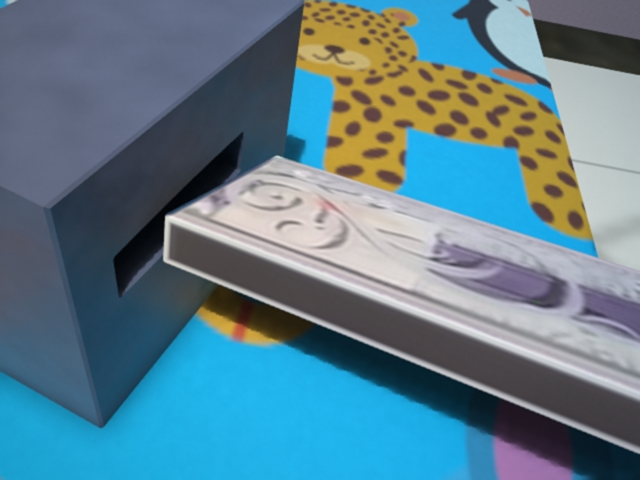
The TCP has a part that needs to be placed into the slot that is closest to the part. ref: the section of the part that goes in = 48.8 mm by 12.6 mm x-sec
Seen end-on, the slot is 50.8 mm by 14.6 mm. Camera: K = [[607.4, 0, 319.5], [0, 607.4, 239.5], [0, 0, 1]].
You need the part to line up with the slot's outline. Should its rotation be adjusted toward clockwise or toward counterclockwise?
It should be adjusted toward counterclockwise.
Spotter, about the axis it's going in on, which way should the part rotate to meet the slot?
Counterclockwise
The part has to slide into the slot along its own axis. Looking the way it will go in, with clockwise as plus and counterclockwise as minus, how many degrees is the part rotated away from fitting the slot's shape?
+17.7°
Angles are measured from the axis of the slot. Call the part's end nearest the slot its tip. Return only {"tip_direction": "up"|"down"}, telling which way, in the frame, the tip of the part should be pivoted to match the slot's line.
{"tip_direction": "up"}
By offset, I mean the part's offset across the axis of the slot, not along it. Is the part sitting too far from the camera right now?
Yes
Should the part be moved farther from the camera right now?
No
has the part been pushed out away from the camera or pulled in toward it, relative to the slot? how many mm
pushed out away from the camera, 5 mm
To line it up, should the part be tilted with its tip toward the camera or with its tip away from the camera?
Tilt it 6.1° with its tip toward the camera.
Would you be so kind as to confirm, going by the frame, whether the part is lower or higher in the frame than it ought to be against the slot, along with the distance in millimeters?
Higher, 5 mm
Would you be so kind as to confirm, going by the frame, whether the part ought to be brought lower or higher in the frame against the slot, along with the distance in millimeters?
Lower, 5 mm
